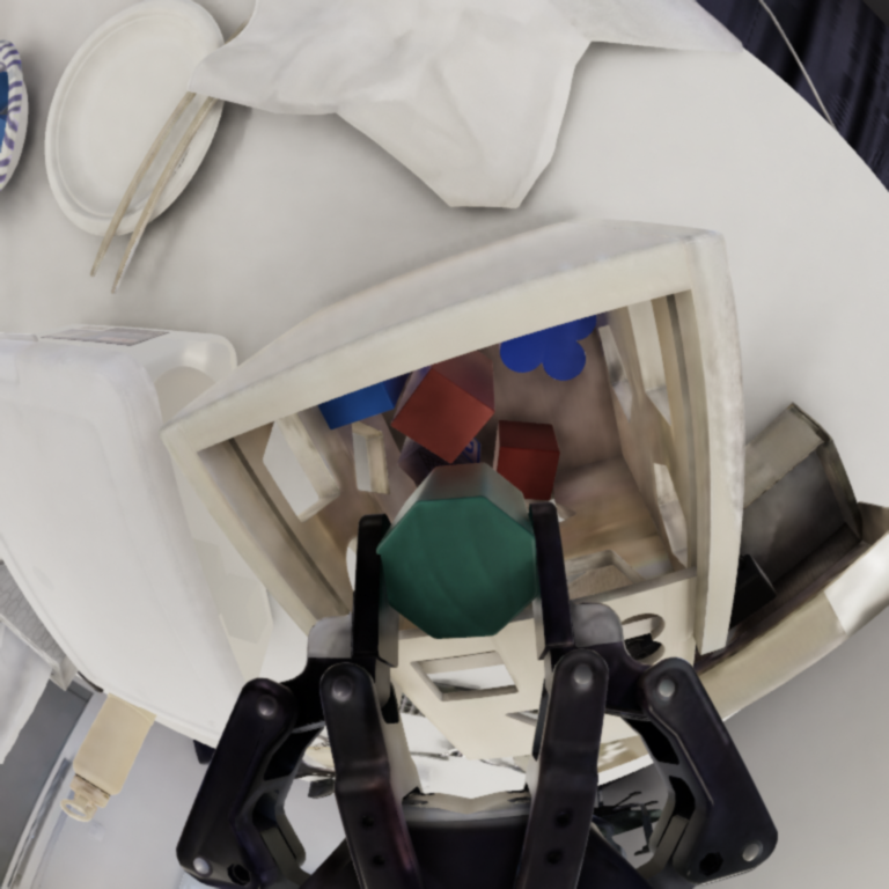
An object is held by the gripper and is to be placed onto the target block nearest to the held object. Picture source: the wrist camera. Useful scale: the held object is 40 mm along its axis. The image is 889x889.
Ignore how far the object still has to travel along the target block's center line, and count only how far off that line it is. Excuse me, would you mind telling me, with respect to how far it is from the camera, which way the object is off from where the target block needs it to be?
Too far from the camera
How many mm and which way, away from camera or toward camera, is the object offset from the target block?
15.8 mm away from the camera.
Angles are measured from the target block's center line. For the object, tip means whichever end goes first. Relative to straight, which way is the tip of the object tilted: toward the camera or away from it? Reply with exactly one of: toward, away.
away
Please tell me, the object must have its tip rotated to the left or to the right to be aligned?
To the left.
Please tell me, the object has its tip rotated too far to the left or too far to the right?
Too far to the right.
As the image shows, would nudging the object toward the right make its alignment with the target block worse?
Yes
